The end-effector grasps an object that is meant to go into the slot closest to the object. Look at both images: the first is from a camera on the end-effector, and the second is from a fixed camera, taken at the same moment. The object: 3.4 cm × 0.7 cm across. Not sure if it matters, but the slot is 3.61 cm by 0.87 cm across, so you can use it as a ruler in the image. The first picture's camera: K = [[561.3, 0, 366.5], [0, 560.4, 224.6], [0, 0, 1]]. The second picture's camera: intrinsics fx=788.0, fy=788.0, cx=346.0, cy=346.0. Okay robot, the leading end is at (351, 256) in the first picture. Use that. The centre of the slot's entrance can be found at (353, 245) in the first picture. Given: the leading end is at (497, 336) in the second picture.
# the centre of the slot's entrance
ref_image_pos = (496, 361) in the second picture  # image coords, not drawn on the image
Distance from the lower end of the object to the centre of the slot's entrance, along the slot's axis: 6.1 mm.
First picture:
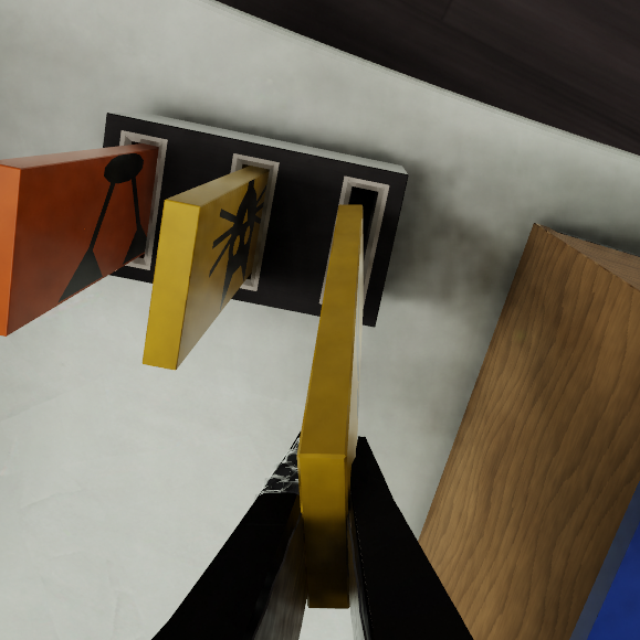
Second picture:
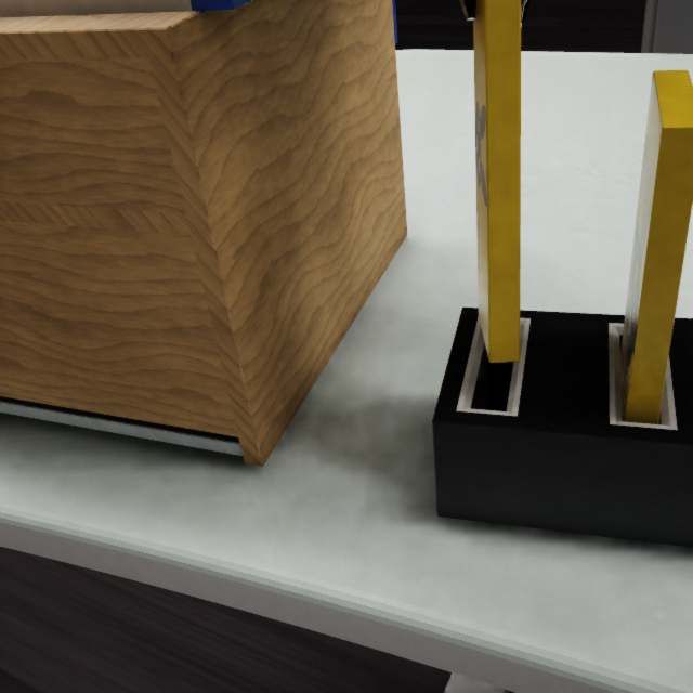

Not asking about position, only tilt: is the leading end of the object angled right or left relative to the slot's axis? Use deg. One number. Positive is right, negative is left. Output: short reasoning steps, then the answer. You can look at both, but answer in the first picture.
Leading end at (351, 256)
50 mm back along its center line: (341, 362)
If it were straight, that would be at (343, 313)
The difference has a component of 2.4 px left
At about 4.64 px/mm, that's 2.4 / 4.64 = 0.5 mm
Its rear end leans asin(0.5 / 50) = 1° that way, so its leading end points right
So: 1
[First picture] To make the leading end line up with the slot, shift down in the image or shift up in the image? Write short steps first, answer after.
Leading end at (351, 256), slot at (353, 245)
Gap along the axis ≈ 6.1 mm
Pushed straight in, it lands at (352, 251)
Its miss has a component of 6.1 px down in the image
Scale that way ≈ 3.13 px/mm
Offset = 6.1 / 3.13 = 1.9 mm
So: Up
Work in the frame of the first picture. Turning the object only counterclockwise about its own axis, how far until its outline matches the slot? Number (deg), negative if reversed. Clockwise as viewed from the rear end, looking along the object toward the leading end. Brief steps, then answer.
Across its leading end, its midline runs from (339, 256) to (363, 256)
Matched to the slot, that would run from (339, 254) to (362, 258)
So it's rolled about 11° counterclockwise
So: -11
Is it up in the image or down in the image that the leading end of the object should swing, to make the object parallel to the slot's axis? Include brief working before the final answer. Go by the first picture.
Leading end at (351, 256)
50 mm back along its center line: (341, 362)
If it were straight, that would be at (343, 313)
The difference has a component of 51.1 px down in the image
At about 4.37 px/mm, that's 51.1 / 4.37 = 11.7 mm
Its rear end leans asin(11.7 / 50) = 14° that way, so its leading end points up in the image
So: Down
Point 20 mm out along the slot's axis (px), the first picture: (351, 262)
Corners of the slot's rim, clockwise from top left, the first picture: (348, 182), (382, 189), (358, 305), (325, 299)
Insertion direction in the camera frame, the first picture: [0.01, -0.19, 0.98]
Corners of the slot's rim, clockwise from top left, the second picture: (483, 319), (523, 321), (510, 410), (464, 406)
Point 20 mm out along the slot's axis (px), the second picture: (496, 292)
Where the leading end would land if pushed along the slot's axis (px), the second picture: (497, 356)
